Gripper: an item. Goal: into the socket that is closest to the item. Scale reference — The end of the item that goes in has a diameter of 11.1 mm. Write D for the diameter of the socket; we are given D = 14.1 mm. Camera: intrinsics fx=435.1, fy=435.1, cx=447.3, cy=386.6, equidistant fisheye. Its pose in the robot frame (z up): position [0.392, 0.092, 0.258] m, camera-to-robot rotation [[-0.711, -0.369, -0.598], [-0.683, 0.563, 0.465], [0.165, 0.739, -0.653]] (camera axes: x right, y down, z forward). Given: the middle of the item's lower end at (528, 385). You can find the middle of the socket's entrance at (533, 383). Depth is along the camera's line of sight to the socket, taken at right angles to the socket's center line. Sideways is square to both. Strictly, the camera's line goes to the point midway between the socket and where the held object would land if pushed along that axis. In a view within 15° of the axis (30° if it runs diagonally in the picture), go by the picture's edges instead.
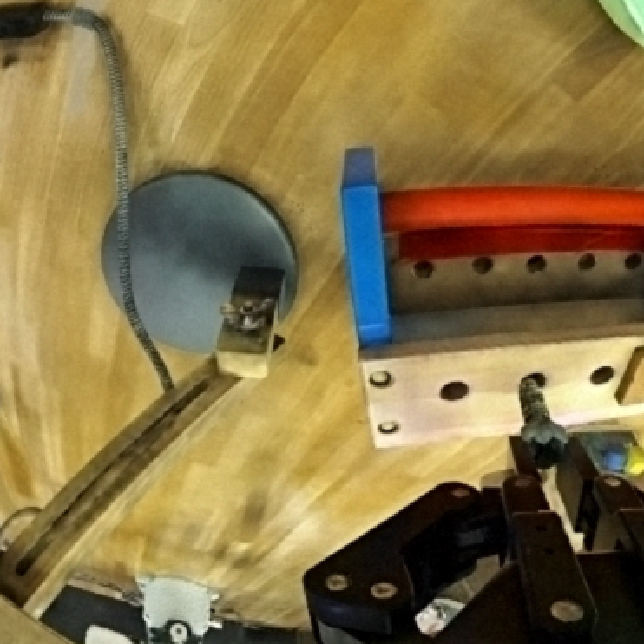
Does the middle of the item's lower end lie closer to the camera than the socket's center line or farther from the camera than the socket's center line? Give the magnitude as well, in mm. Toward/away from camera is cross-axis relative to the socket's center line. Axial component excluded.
closer, 10 mm
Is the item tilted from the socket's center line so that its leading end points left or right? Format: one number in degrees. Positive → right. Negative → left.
3.1
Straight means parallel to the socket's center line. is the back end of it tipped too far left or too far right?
left
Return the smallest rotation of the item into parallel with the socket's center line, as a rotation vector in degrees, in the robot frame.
[-6, -20, 0]
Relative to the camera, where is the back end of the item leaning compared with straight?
Toward the camera
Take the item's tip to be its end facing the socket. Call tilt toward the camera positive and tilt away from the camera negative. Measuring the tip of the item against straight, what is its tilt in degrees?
-21.0°
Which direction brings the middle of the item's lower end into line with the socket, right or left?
right
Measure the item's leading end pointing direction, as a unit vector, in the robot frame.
[-0.35, 0.10, -0.93]
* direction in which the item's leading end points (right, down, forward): [0.03, -0.51, 0.86]
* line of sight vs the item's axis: 31.3°
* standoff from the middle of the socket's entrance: 8 mm
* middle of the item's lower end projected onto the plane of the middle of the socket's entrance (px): (523, 373)
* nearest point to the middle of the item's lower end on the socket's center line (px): (537, 394)
